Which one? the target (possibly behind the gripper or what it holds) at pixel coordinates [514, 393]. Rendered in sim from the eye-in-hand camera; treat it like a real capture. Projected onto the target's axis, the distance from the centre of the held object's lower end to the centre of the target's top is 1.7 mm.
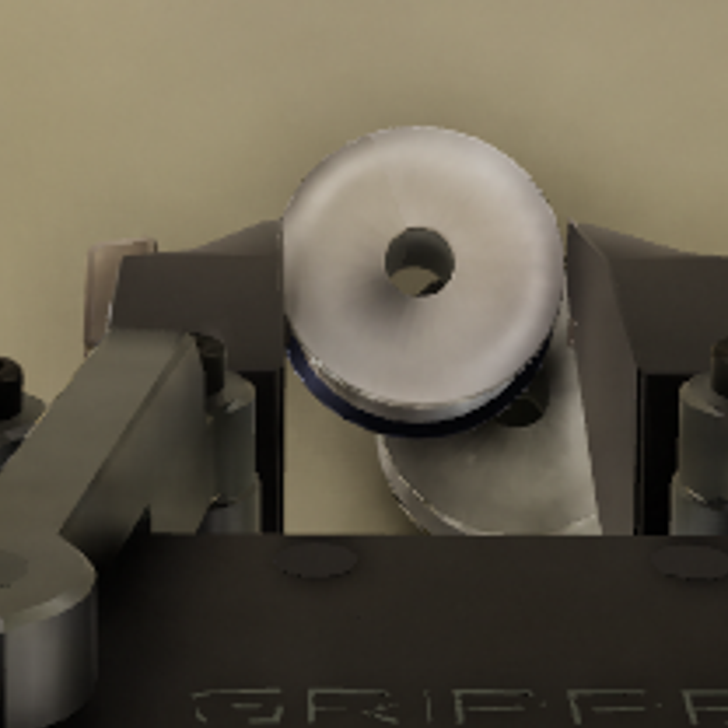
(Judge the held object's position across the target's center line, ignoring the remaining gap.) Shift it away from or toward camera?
Toward

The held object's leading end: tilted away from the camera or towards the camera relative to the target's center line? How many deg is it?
1° away

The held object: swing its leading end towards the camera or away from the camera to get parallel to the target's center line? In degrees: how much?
1° towards

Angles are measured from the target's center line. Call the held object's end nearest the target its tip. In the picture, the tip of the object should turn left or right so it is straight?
right

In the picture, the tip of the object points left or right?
left

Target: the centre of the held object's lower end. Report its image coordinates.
(414, 301)

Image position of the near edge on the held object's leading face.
(410, 440)

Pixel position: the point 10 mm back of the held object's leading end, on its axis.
(419, 264)

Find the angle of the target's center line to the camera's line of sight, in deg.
18

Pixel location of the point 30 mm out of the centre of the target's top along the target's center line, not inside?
(523, 274)

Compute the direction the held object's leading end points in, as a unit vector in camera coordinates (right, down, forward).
[0.00, 0.50, 0.86]

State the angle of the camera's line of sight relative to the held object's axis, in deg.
19

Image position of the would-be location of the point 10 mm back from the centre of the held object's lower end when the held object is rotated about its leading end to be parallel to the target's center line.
(413, 262)

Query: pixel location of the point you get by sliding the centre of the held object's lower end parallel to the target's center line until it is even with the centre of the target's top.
(414, 307)
